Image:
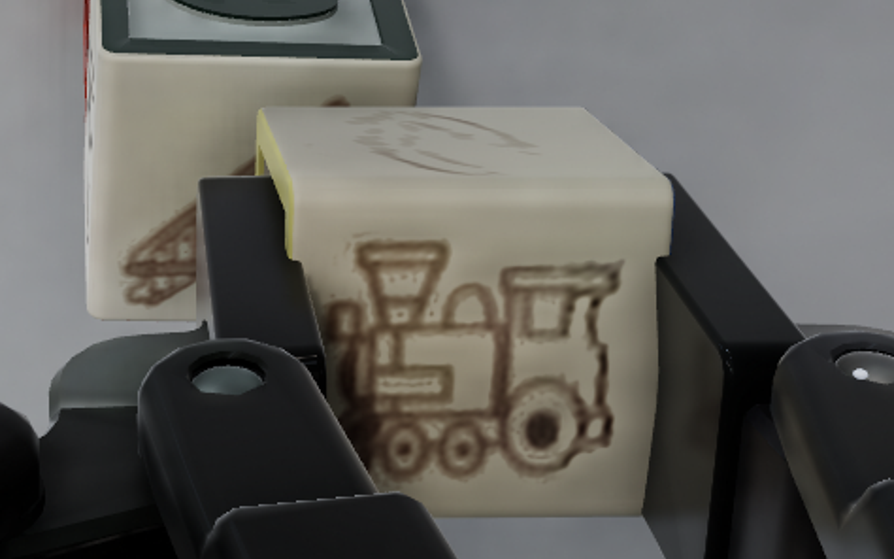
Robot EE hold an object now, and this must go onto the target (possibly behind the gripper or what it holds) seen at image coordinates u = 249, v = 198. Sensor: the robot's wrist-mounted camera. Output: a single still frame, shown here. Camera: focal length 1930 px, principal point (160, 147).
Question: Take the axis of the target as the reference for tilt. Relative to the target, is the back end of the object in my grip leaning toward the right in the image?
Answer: Yes
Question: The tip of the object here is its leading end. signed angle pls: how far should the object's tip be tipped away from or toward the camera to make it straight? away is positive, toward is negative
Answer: -18°
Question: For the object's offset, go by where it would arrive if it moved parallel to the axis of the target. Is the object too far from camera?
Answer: Yes
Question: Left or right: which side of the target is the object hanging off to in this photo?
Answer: right
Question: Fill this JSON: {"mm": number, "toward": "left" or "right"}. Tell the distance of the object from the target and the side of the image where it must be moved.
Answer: {"mm": 14.0, "toward": "left"}
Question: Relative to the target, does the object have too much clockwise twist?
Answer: No.
